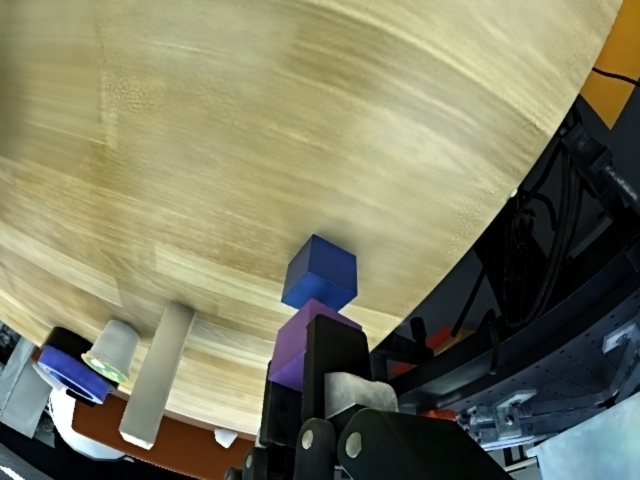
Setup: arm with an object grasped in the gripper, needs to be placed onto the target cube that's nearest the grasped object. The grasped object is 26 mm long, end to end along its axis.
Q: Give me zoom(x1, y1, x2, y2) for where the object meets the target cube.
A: zoom(280, 240, 420, 380)
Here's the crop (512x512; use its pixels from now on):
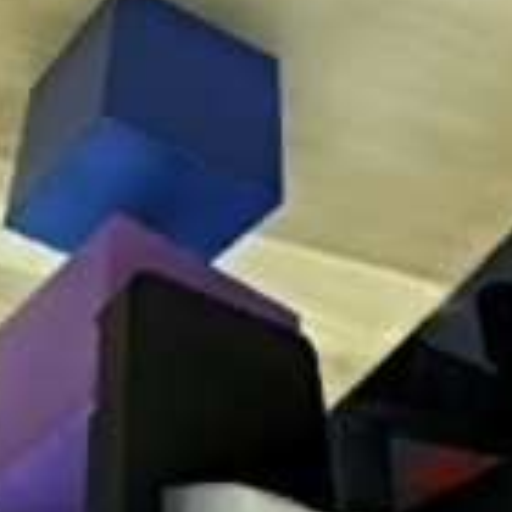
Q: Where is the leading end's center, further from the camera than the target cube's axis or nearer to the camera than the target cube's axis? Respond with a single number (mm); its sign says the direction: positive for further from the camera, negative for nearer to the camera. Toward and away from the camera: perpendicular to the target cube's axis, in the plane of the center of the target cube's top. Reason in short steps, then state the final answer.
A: Leading end at [143, 323], target cube at [139, 217]
Gap along the axis ≈ 15.0 mm
Pushed straight on, it lands at [152, 222]
Its miss has a component of 3.4 px further from the camera
Scale that way ≈ 5.06 px/mm
Offset = 3.4 / 5.06 = 0.7 mm
=> 0.7
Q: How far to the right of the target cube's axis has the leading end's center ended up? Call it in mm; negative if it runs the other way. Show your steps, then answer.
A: Leading end at [143, 323], target cube at [139, 217]
Gap along the axis ≈ 15.0 mm
Pushed straight on, it lands at [152, 222]
Its miss has a component of 13.1 px to the right
Scale that way ≈ 8.17 px/mm
Offset = 13.1 / 8.17 = 1.6 mm
=> 1.6
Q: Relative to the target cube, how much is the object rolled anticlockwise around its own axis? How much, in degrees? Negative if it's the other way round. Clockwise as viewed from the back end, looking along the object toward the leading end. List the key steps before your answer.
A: Across its leading end, its midline runs from [50, 273] to [231, 368]
Matched to the target cube, that would run from [46, 276] to [234, 365]
So it's rolled about 3° clockwise
=> -3
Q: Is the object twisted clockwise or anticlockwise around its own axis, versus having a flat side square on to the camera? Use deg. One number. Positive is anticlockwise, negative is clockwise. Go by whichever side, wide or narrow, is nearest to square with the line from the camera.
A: -33
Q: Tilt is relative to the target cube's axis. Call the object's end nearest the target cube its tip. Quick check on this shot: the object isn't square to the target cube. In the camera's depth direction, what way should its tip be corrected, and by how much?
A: Toward the camera, 8°
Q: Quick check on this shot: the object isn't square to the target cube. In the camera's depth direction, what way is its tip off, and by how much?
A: Away from the camera, 8°
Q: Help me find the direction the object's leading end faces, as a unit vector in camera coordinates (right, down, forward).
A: [0.06, -0.52, 0.85]
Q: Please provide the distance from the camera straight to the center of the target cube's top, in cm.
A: 13.3 cm
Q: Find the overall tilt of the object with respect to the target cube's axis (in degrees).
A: 8°
